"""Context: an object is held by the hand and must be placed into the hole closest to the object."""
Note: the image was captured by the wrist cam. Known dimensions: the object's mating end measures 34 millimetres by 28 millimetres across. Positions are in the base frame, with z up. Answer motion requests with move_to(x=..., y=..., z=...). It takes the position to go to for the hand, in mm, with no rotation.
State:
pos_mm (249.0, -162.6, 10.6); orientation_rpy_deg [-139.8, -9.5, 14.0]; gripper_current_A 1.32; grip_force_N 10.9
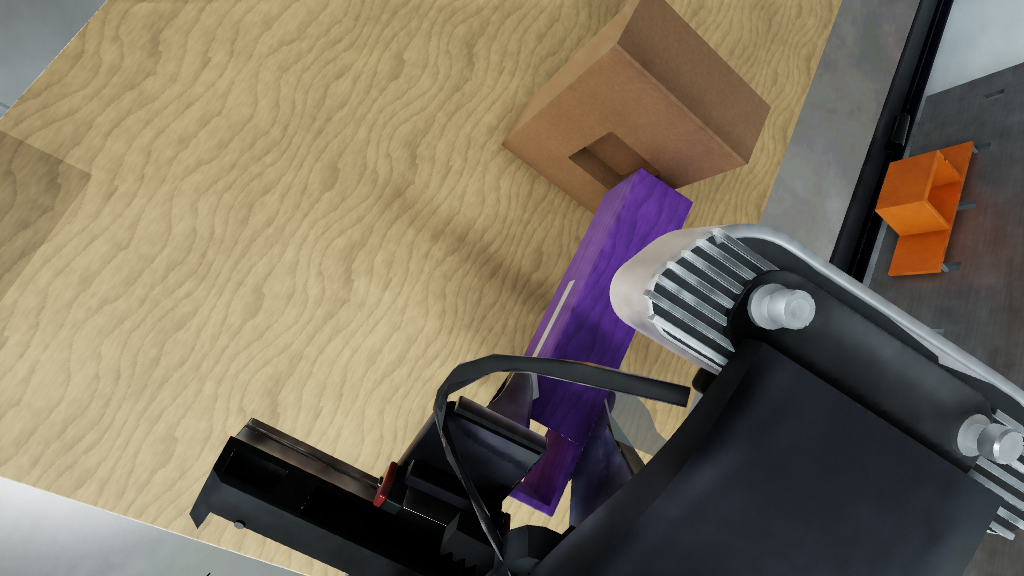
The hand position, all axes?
(249.0, -162.6, 10.6)
